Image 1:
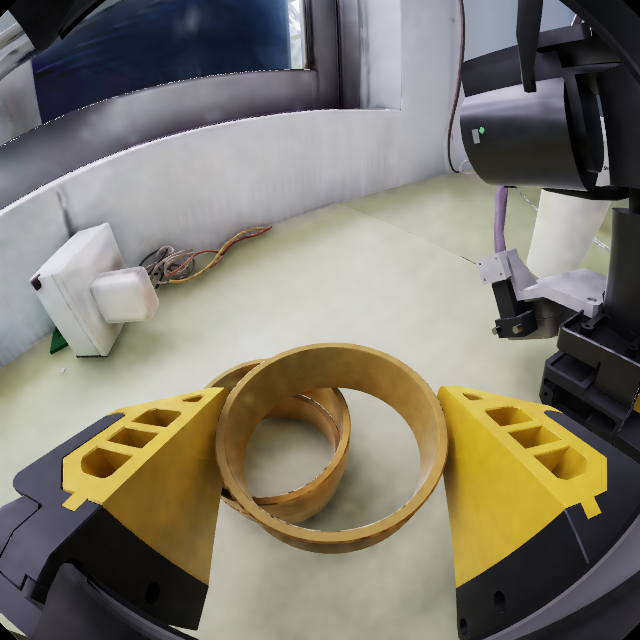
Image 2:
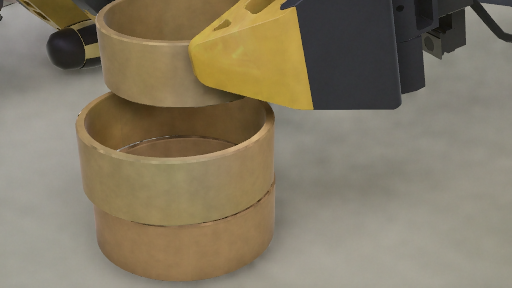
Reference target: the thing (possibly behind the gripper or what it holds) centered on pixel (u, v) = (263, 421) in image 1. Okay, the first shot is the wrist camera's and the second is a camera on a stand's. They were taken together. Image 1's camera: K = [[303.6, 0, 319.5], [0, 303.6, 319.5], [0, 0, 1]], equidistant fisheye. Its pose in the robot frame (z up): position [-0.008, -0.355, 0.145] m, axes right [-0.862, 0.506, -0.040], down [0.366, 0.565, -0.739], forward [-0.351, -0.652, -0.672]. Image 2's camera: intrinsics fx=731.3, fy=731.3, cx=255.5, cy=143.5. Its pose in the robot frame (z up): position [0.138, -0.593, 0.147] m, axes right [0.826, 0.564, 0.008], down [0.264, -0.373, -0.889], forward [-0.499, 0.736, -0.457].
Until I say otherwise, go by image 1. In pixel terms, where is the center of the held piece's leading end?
(332, 457)

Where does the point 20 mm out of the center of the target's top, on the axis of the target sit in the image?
(253, 393)

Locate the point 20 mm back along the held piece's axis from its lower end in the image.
(331, 429)

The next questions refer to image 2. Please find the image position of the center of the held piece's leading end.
(194, 69)

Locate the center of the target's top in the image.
(176, 114)

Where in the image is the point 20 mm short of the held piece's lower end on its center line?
(190, 19)

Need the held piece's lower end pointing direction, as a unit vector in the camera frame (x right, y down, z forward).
[0.03, 0.88, 0.48]

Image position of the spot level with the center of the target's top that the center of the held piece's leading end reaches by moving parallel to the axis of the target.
(194, 80)

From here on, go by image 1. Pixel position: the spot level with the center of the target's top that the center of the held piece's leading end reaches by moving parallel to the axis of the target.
(332, 461)

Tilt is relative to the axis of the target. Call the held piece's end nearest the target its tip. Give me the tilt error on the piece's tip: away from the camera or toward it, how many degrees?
Toward the camera, 3°

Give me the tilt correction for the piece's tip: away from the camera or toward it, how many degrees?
Away from the camera, 3°

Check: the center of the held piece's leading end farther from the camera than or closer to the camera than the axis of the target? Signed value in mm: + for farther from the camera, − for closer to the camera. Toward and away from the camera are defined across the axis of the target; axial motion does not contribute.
-23.5

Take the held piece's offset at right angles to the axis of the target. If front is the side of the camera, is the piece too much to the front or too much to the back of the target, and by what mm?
Too much to the front, 23.5 mm.
